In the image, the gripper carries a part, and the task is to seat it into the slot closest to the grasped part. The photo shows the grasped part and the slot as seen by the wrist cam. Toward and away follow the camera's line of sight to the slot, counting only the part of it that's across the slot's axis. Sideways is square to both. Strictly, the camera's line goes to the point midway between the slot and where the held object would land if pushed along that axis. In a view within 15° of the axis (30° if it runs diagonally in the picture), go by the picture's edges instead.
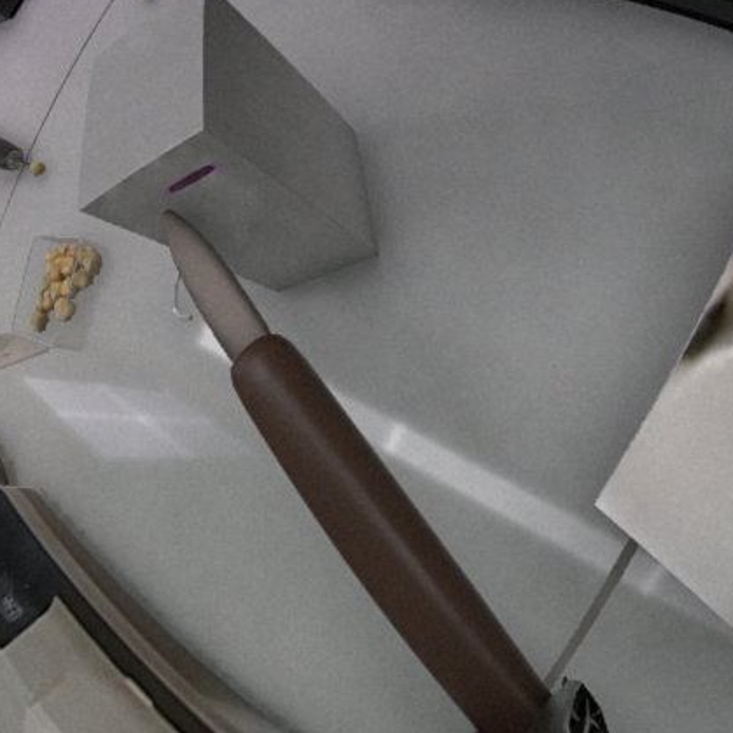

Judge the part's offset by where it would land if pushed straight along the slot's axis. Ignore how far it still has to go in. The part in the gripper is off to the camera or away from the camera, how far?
Away from the camera, 9.7 mm.

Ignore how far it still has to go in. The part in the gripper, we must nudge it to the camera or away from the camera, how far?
To the camera, 9.7 mm.

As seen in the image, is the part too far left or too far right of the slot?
Too far left

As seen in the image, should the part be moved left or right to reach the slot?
Right

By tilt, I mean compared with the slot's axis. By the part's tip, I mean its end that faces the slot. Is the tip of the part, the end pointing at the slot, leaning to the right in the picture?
No

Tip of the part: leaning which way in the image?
Left
